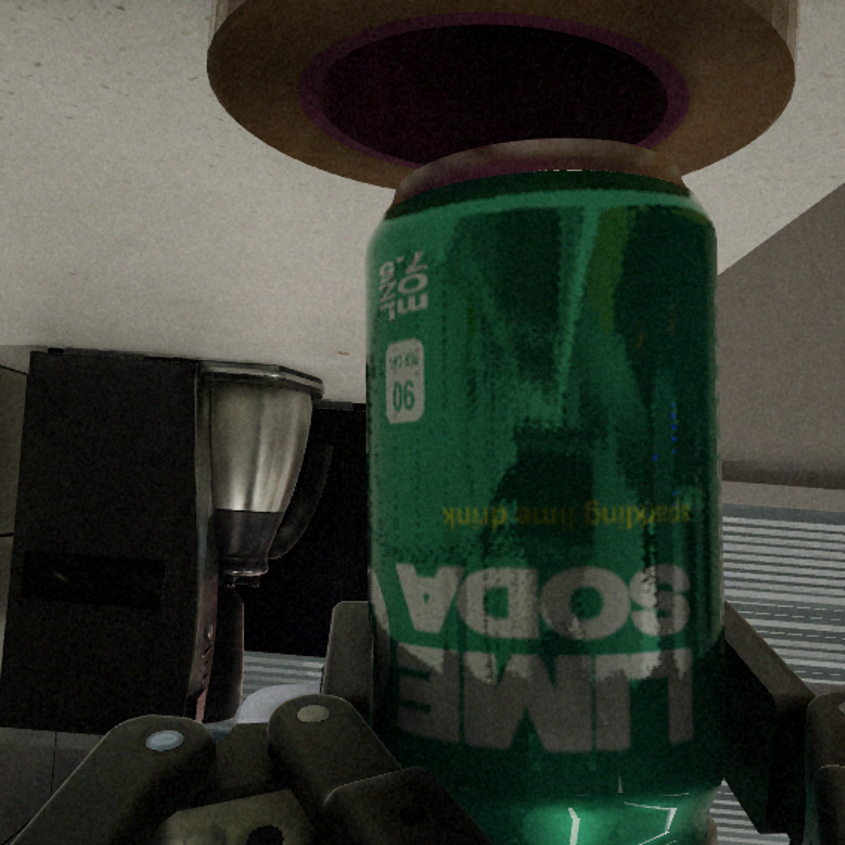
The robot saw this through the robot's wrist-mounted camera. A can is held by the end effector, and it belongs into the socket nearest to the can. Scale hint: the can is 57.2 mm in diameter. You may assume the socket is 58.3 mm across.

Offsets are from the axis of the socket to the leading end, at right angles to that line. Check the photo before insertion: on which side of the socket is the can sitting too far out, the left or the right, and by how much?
The right, 8.6 mm
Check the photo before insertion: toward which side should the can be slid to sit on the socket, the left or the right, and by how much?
The left, 8.6 mm
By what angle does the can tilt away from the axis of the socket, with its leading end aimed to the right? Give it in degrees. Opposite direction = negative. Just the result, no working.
-5
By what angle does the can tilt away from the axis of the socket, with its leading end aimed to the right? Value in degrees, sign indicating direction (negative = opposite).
-5
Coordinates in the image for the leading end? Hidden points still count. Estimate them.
(533,190)
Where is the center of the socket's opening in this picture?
(488,111)
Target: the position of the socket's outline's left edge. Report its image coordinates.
(320,107)
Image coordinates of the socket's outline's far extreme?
(487,172)
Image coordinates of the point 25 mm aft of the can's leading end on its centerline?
(536,338)
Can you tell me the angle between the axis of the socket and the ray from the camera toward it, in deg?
67
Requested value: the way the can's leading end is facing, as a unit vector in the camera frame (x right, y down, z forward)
[-0.01, -1.00, 0.02]
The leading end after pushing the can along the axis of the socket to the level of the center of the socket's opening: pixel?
(540,111)
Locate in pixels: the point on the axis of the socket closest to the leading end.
(482,190)
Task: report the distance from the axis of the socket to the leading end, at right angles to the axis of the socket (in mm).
8.6
